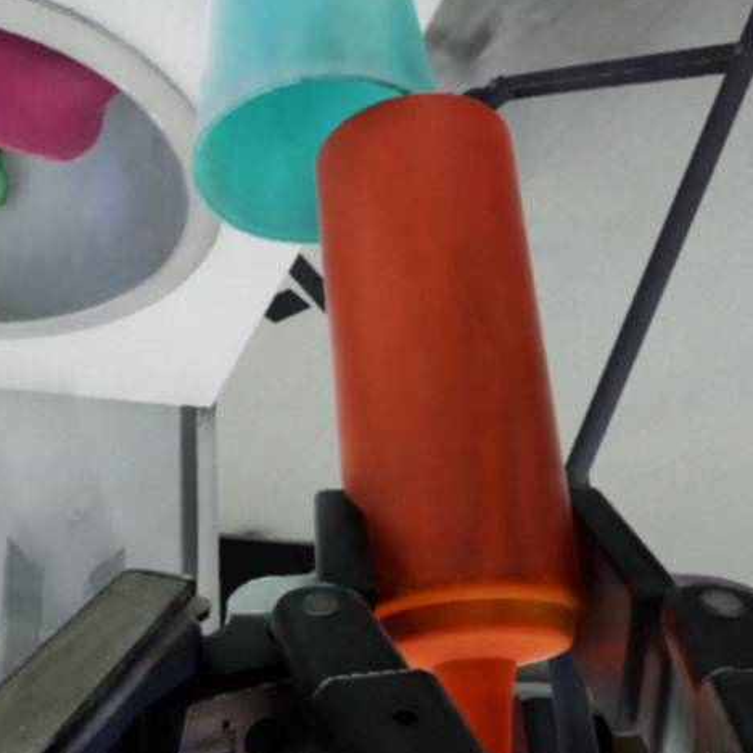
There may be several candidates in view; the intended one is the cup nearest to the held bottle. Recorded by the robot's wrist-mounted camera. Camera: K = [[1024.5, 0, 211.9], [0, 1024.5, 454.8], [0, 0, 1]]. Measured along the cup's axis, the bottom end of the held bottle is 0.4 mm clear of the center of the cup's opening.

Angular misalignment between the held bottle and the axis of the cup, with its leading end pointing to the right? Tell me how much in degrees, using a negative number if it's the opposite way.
0
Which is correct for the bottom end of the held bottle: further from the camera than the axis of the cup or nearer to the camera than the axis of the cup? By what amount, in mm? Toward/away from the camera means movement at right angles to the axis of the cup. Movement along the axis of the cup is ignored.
0.5 mm nearer
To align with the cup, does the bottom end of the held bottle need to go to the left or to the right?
Left
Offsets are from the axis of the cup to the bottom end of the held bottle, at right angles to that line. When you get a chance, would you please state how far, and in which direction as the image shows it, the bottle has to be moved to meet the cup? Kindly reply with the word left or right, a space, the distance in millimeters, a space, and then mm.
left 16.8 mm
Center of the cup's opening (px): [319, 170]
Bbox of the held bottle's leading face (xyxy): [313, 88, 510, 215]
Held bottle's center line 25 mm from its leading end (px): [424, 272]
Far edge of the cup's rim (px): [330, 241]
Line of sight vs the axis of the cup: 52 deg
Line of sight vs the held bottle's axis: 52 deg
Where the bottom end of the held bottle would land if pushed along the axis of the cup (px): [410, 155]
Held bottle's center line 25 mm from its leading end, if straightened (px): [424, 272]
